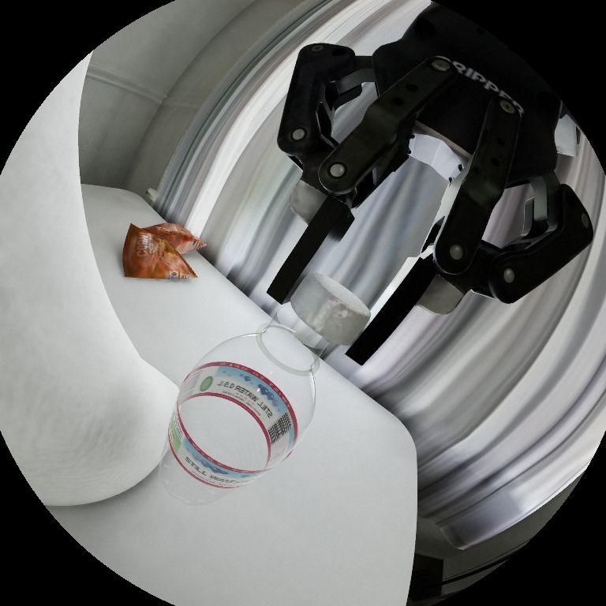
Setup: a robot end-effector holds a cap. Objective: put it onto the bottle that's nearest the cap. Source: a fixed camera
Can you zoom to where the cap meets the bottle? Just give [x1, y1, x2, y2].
[260, 270, 380, 390]
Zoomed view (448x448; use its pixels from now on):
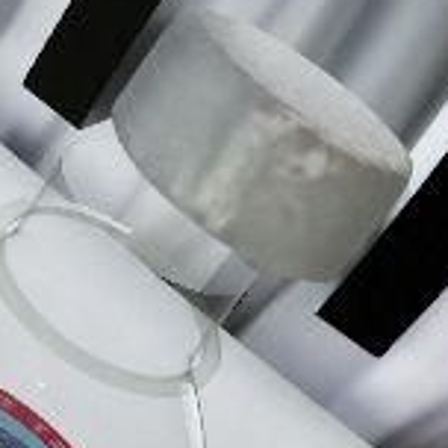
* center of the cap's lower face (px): (234, 184)
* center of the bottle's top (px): (163, 213)
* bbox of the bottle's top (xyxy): [63, 139, 258, 296]
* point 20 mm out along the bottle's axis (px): (283, 46)
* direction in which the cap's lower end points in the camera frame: [-0.53, 0.79, 0.32]
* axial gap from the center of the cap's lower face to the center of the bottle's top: 6 mm
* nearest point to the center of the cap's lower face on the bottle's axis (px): (197, 166)
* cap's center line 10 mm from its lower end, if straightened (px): (295, 103)
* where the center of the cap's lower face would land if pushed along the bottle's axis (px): (200, 229)

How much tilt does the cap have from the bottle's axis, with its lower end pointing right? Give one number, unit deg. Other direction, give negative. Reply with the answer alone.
1

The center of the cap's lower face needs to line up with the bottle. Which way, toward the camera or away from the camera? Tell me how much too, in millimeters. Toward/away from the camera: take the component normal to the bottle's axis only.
toward, 2 mm

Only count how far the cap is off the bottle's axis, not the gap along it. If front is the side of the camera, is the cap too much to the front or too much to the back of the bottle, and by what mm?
Too much to the back, 2 mm.
